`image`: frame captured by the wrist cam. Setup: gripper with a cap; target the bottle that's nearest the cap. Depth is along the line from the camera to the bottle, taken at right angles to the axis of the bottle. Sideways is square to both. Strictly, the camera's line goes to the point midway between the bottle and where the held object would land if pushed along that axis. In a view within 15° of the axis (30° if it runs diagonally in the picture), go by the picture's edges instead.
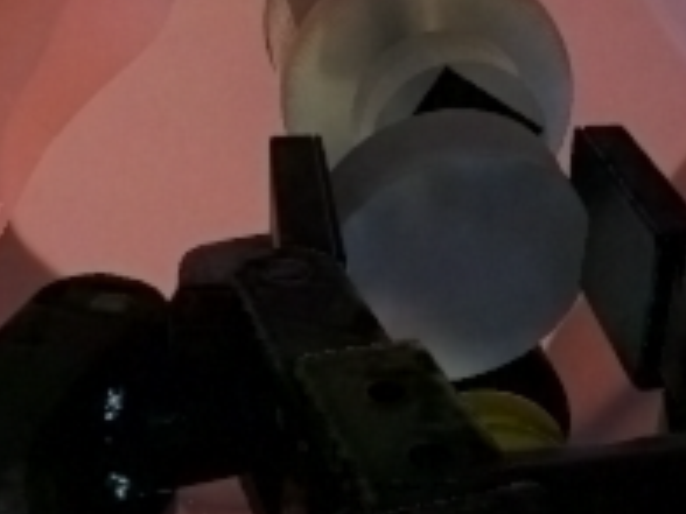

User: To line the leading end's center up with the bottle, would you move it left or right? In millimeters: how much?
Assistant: Right, 9 mm

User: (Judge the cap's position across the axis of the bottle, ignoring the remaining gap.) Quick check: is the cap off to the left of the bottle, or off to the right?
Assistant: It's off to the left.

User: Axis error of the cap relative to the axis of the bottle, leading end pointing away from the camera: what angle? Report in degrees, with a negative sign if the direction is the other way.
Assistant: -11

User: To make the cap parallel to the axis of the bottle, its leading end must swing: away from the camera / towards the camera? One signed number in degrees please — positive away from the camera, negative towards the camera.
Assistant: 11

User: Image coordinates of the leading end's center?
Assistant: x=438, y=226

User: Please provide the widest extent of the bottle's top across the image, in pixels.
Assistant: 184 px

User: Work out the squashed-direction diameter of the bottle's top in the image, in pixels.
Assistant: 166 px

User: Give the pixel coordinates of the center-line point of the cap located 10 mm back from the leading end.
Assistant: x=455, y=267

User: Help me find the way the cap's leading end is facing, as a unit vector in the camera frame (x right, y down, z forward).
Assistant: [-0.07, -0.40, 0.91]

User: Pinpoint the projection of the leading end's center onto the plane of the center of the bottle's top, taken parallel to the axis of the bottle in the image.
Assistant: x=407, y=160
